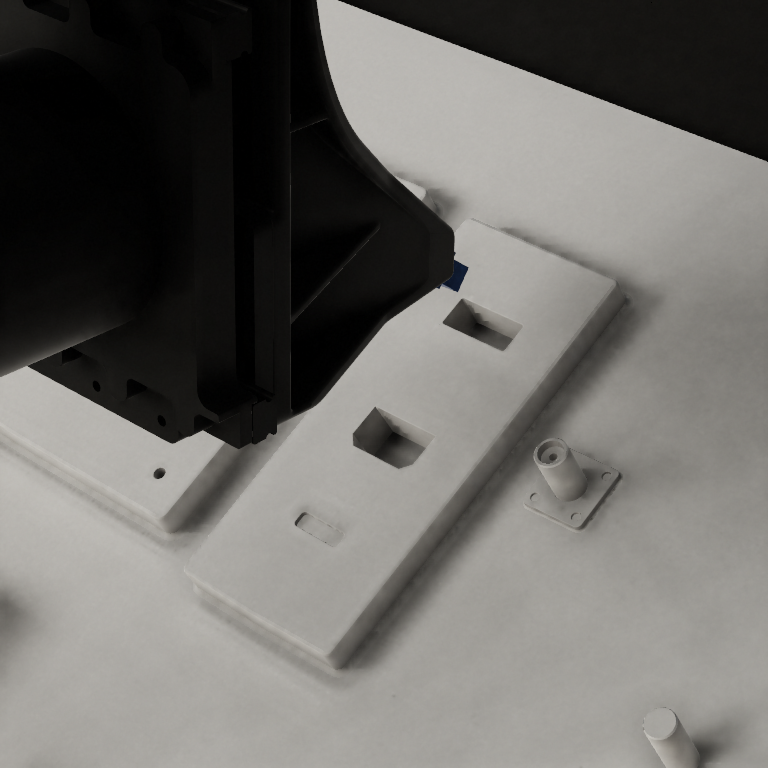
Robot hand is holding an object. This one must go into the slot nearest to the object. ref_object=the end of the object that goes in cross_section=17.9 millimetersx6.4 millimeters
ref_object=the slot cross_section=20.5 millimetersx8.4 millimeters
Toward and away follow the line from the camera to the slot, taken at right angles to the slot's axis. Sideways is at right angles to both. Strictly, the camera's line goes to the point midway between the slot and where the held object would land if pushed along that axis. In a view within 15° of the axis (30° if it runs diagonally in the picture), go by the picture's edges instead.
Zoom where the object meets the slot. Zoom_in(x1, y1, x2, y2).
zoom_in(400, 210, 610, 420)
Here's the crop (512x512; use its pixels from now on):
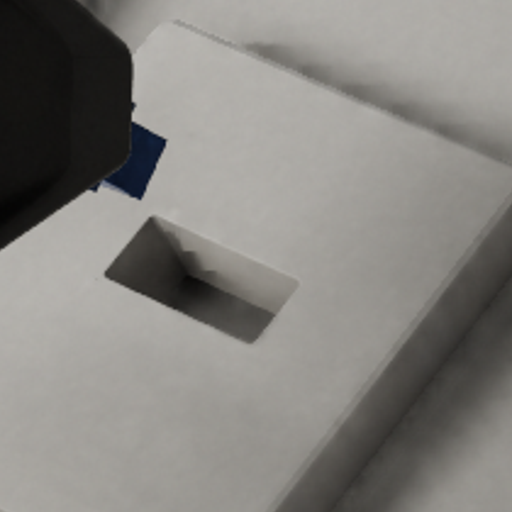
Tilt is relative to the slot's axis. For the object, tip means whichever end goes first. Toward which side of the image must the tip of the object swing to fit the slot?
Left
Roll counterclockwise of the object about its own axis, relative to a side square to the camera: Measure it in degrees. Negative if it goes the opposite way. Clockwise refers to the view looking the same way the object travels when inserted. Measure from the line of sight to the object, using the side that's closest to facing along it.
5.8
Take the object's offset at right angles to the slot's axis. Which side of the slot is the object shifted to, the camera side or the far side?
The camera side, 4.4 mm.
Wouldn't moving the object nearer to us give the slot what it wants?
No
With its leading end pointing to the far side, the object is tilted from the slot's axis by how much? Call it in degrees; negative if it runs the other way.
9.9
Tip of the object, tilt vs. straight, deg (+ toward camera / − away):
-9.9°
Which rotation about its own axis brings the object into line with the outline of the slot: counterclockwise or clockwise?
clockwise
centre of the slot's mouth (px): [200, 278]
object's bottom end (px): [85, 145]
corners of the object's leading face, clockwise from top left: [30, 90], [167, 140], [142, 201], [5, 150]
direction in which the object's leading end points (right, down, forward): [0.56, 0.24, 0.79]
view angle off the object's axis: 37.7°
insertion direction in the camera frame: [0.36, 0.55, 0.75]
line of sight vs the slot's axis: 41.2°
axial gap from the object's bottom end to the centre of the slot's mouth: 30.2 mm
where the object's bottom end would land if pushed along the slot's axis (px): [189, 322]
